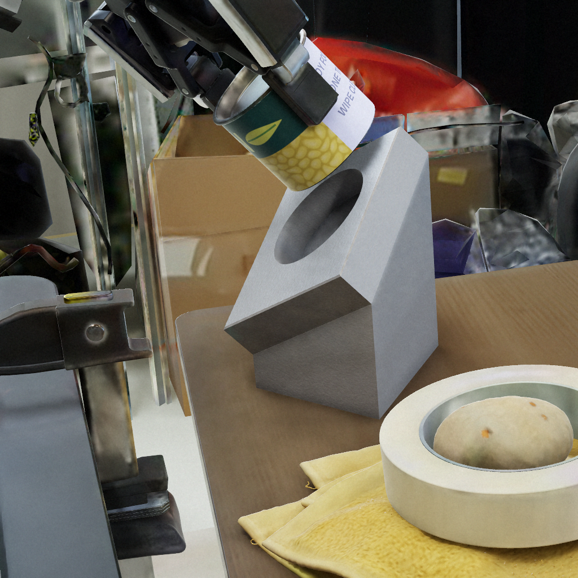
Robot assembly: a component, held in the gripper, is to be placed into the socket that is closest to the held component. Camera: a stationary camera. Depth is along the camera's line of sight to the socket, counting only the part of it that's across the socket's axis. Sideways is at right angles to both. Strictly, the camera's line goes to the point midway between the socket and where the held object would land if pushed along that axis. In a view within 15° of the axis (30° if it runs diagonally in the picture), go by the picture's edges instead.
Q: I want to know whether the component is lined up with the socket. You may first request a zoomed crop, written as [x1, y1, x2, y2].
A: [190, 0, 500, 310]
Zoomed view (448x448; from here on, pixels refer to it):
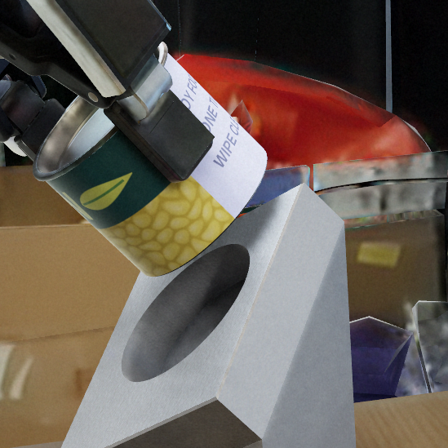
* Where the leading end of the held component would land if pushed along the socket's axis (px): (228, 234)
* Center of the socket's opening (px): (184, 312)
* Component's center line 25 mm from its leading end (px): (157, 166)
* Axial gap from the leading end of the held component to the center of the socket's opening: 13.0 mm
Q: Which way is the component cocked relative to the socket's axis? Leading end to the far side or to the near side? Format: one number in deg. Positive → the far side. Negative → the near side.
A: -1
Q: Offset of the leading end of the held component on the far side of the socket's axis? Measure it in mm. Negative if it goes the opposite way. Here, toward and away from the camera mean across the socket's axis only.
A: 20.7
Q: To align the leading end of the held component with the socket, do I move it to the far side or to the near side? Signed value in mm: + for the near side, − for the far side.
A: 20.7
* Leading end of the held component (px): (204, 212)
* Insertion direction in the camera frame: [0.70, 0.61, 0.38]
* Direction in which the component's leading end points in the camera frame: [0.69, 0.63, 0.37]
